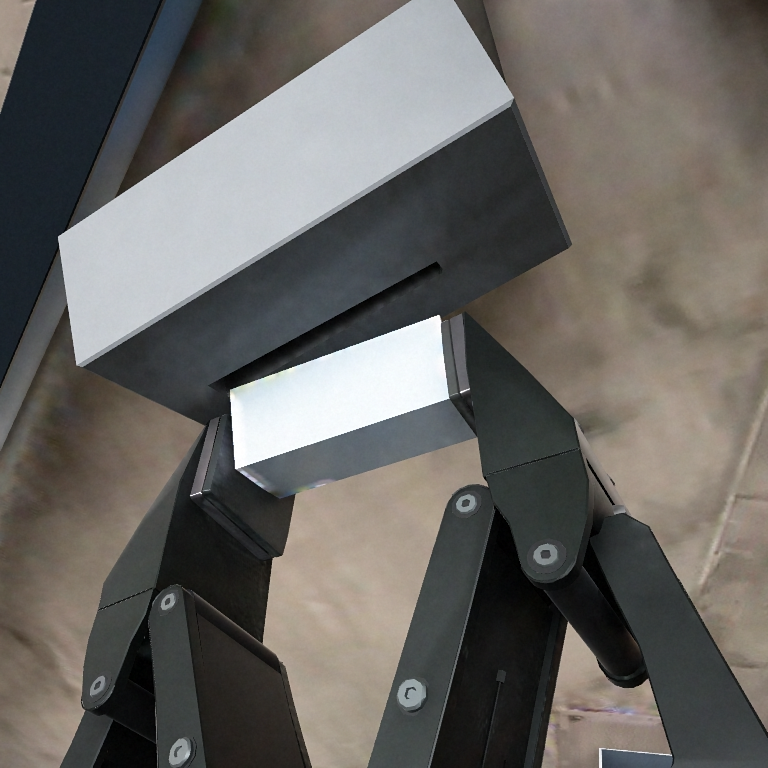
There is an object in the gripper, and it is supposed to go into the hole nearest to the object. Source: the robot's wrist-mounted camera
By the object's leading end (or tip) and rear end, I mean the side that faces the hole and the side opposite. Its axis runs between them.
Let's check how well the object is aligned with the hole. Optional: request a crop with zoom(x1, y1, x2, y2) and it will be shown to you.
zoom(150, 150, 570, 570)
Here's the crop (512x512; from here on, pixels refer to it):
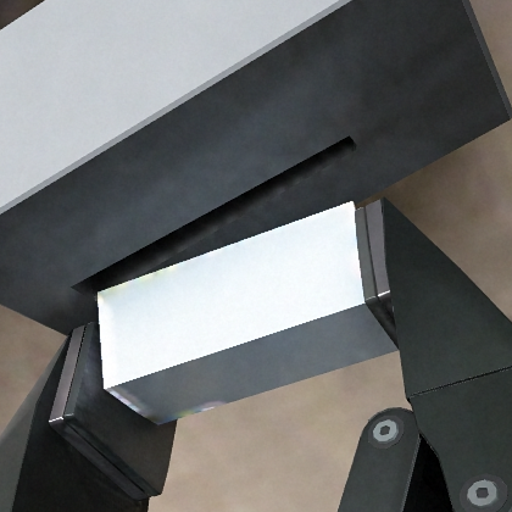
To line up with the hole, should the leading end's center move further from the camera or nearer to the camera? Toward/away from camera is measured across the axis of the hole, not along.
Nearer
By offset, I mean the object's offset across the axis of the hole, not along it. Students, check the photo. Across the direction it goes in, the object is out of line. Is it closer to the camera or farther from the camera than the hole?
Farther
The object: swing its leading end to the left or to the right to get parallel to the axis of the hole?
Left
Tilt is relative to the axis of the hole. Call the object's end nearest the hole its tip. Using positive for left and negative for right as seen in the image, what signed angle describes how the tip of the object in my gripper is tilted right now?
-11.2°
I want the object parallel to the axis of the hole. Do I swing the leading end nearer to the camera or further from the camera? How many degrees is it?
Nearer, 2.1 degrees
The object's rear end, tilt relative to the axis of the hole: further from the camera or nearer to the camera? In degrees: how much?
Nearer, 2.1 degrees
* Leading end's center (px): (219,249)
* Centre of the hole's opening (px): (210,219)
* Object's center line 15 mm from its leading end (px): (227,329)
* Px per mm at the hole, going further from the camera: 3.4
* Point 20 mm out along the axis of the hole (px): (246,321)
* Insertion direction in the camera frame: [-0.31, -0.82, 0.48]
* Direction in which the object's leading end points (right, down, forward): [-0.12, -0.85, 0.51]
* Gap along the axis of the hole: 5.1 mm
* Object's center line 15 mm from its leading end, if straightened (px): (246,326)
